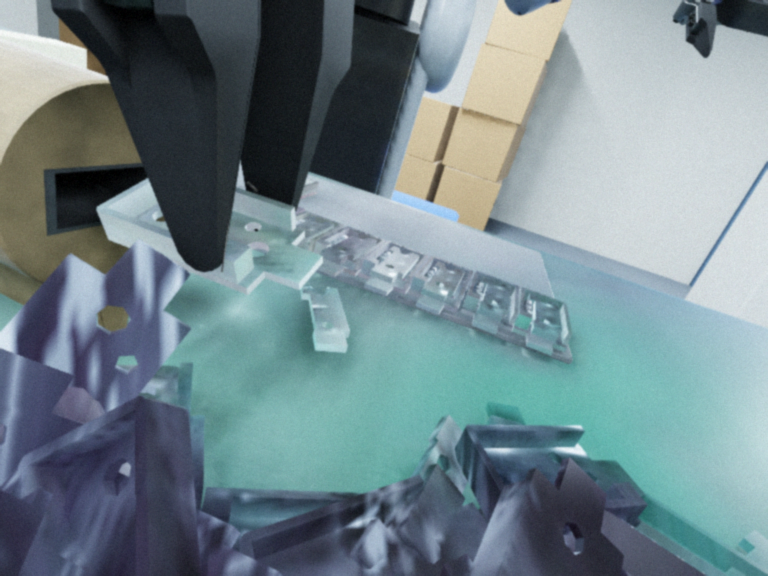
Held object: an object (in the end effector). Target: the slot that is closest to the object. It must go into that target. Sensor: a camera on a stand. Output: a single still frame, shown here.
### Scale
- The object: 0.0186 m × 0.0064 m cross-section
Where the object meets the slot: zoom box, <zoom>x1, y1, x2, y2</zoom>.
<zoom>0, 60, 440, 500</zoom>
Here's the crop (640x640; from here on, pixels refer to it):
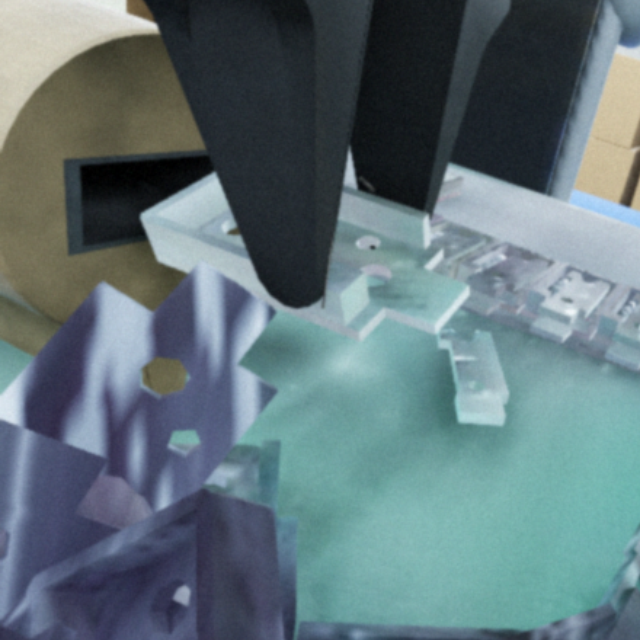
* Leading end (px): (202,203)
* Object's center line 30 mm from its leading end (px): (396,274)
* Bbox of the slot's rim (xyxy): [79, 153, 233, 246]
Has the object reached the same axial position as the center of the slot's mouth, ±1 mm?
No
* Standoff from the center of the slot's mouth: 6.0 mm
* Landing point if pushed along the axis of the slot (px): (168,188)
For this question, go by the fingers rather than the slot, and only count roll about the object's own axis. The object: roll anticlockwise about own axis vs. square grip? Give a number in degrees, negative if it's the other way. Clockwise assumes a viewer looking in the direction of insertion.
20
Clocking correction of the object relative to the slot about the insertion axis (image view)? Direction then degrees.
CW 20 deg
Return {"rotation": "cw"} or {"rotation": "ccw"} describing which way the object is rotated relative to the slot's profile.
{"rotation": "ccw"}
